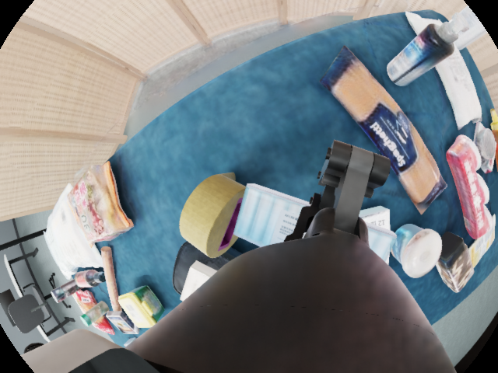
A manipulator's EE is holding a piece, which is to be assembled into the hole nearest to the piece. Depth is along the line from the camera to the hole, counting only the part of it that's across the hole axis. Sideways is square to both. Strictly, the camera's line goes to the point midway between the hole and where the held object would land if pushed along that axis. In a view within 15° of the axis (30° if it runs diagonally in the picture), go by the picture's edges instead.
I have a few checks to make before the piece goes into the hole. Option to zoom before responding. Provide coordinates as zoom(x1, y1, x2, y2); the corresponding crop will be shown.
zoom(150, 90, 350, 290)
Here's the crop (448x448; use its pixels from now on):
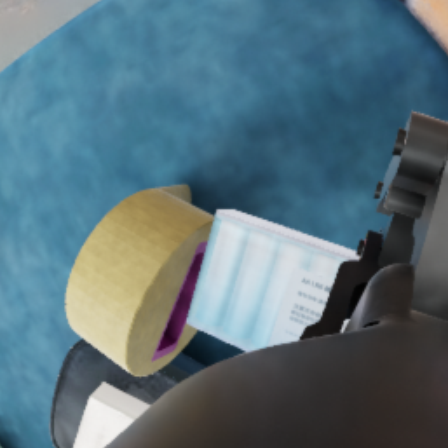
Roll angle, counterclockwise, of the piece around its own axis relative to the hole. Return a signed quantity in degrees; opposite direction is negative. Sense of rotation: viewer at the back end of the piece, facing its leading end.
+2
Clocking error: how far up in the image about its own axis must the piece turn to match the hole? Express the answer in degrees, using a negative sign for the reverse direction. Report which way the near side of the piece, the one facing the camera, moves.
+2
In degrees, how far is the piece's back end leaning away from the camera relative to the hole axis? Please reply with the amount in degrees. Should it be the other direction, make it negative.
-5
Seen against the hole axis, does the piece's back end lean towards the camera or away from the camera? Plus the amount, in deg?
5° towards
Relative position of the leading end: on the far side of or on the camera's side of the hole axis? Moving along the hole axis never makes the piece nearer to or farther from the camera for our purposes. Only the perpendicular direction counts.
camera's side
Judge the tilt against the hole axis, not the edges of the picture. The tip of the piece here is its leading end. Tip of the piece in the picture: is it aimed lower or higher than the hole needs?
lower
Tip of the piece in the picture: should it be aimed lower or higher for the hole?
higher
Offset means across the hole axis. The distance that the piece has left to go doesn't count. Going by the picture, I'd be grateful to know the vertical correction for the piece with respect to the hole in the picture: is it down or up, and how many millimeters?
Down, 20.6 mm
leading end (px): (207, 265)
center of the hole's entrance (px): (185, 302)
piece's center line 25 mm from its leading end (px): (256, 285)
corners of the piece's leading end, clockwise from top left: (214, 208), (230, 208), (200, 315), (183, 322)
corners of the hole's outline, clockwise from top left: (196, 253), (214, 250), (176, 342), (156, 352)
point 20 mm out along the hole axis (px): (216, 320)
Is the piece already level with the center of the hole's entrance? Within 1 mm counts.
no
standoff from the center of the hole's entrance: 12.6 mm
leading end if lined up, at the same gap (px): (205, 313)
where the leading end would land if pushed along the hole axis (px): (184, 253)
